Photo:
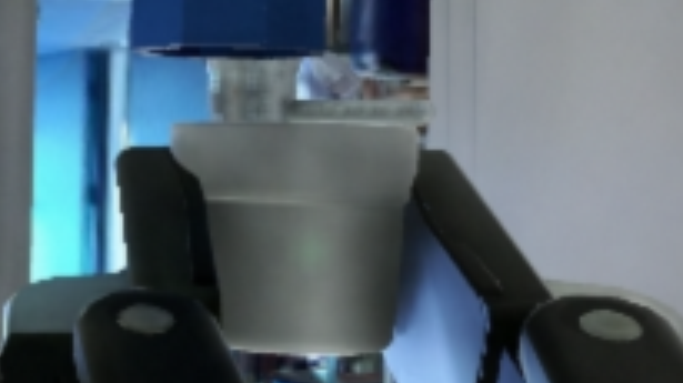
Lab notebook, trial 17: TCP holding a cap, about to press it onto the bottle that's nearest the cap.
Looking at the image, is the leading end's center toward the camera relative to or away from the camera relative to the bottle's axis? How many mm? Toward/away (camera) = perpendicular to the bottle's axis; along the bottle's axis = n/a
Can't tell exactly from this view: somewhere between 4.0 mm toward and 14.0 mm away. A closer look or another angle would help.
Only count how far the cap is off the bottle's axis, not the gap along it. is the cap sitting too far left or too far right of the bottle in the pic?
too far right
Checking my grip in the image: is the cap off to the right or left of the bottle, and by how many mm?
Right, 6.6 mm
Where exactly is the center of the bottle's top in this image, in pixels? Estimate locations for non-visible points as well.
(228, 53)
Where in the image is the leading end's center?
(292, 125)
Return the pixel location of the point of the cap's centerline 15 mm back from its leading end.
(289, 267)
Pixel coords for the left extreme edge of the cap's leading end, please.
(170, 122)
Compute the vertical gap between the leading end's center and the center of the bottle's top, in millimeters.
6.8 mm
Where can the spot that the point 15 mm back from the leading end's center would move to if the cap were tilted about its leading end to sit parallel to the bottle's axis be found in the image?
(289, 267)
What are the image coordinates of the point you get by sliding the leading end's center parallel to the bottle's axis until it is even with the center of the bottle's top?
(293, 60)
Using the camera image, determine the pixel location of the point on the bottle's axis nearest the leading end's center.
(227, 121)
